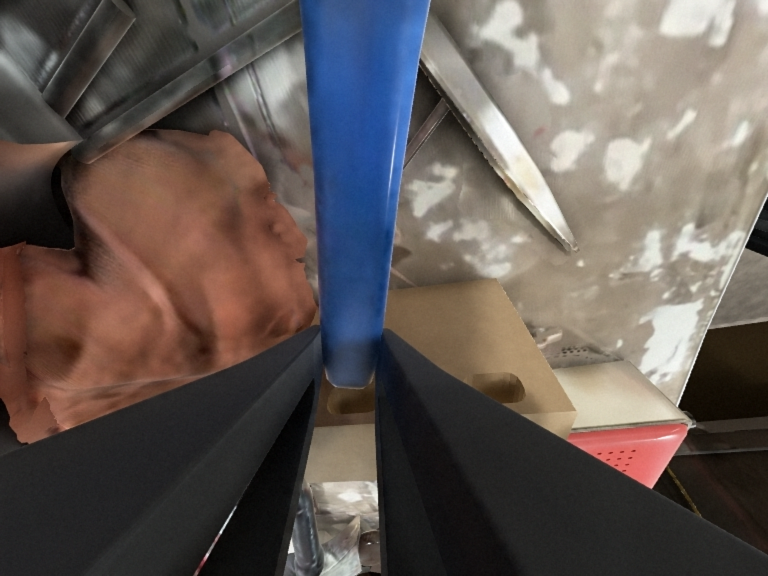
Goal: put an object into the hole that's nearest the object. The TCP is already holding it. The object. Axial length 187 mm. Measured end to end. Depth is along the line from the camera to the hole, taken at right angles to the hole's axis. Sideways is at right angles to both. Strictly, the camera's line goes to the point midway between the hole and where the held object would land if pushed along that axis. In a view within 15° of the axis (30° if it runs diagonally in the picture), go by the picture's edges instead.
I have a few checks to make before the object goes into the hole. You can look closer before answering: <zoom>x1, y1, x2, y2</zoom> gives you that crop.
<zoom>190, 210, 470, 490</zoom>
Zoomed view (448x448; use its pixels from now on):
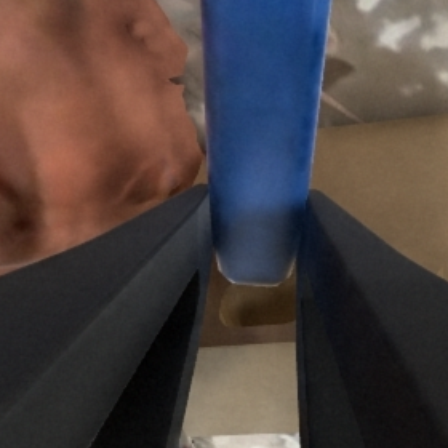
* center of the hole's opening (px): (262, 300)
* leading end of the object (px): (255, 274)
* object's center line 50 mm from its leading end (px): (265, 65)
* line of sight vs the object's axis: 30 deg
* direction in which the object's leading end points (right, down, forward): [-0.11, 0.75, 0.65]
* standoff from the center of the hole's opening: 8.7 mm
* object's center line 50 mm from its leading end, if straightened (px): (174, 44)

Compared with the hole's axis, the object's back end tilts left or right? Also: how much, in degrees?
right, 11 deg

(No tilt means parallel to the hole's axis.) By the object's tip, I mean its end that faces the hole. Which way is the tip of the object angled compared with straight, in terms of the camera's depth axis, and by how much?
Away from the camera, 13°

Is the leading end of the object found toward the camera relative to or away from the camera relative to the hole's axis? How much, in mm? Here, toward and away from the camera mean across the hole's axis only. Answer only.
toward, 0.4 mm

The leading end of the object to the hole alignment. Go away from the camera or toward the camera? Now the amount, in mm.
away, 0.4 mm
